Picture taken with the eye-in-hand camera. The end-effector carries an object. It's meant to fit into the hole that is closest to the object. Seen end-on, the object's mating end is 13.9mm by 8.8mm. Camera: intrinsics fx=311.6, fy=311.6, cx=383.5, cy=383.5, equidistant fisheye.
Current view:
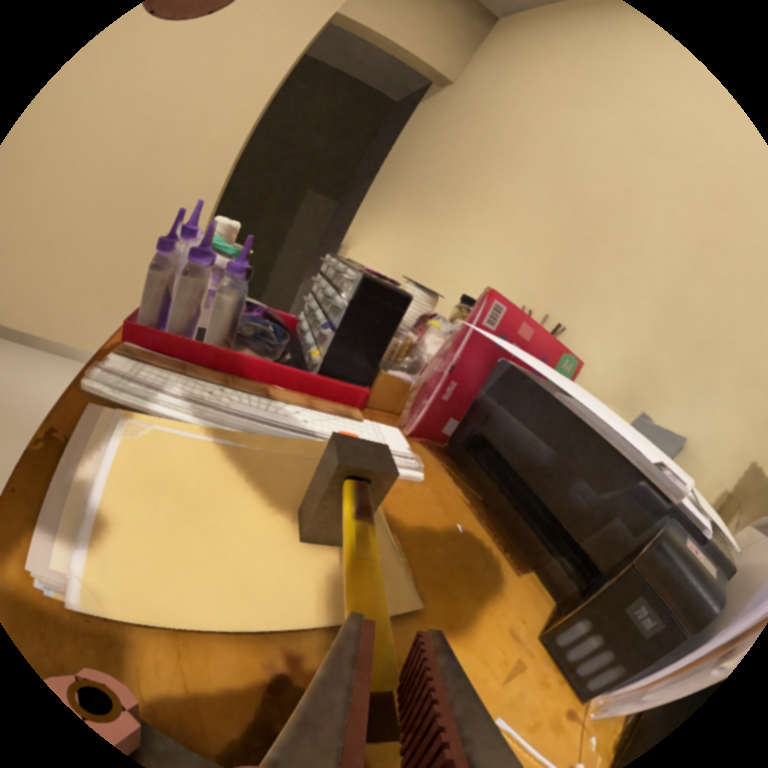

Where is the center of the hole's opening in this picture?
(356, 483)

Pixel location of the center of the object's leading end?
(355, 485)

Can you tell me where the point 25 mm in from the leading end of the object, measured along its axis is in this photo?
(357, 513)

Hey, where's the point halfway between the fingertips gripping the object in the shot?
(386, 656)

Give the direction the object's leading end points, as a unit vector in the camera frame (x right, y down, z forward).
[-0.12, -0.25, 0.96]

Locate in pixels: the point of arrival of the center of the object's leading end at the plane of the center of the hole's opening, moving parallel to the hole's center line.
(354, 481)

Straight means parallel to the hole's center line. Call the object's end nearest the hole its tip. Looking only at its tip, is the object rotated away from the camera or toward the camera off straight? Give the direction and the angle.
Away from the camera, 14°

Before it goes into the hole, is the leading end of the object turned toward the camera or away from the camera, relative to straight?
away

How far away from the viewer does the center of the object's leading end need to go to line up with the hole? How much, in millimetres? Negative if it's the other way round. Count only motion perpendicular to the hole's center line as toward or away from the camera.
2.3

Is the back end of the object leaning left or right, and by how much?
Left, 5°

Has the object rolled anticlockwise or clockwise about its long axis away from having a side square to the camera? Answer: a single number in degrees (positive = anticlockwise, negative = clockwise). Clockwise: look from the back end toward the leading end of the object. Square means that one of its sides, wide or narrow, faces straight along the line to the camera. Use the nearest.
-13

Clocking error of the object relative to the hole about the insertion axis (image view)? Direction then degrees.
CCW 11 deg
